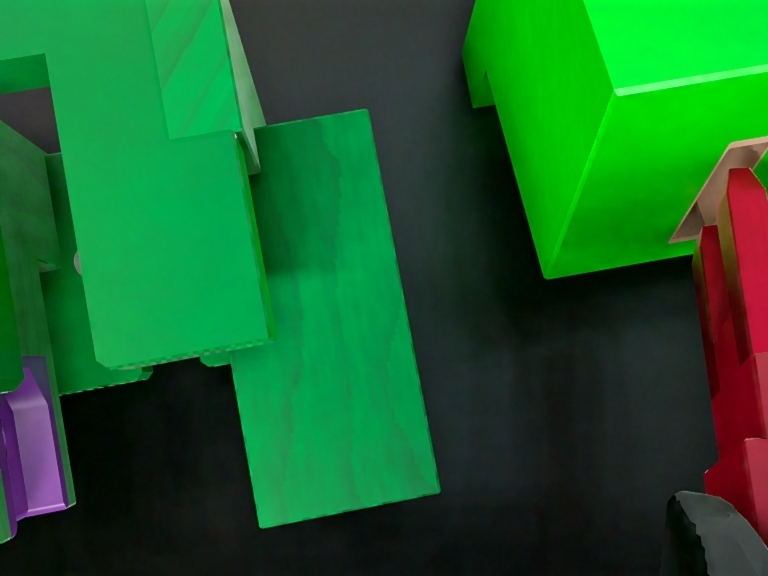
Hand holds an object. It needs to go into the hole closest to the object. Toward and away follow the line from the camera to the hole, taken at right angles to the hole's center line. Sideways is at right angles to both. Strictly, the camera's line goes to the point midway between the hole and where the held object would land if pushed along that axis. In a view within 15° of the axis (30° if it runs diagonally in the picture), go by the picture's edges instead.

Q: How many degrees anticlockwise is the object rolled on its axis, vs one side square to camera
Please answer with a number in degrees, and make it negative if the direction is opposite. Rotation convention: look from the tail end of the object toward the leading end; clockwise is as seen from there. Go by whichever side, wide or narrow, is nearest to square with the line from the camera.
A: -15

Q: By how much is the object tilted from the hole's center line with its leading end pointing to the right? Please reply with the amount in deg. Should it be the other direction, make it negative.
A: 10

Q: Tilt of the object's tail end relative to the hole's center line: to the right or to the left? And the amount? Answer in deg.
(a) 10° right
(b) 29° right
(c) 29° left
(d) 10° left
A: d

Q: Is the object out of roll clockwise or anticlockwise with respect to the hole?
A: Anticlockwise

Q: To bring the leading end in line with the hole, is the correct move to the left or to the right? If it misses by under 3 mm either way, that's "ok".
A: ok

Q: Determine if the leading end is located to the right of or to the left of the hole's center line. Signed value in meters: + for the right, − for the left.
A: 0.000
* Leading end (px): (721, 204)
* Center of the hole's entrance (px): (717, 194)
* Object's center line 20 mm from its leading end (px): (742, 337)
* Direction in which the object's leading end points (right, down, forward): [-0.02, -0.94, 0.34]
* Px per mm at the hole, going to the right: 7.4
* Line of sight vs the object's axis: 67°
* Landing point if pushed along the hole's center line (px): (717, 195)
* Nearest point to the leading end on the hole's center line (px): (720, 203)
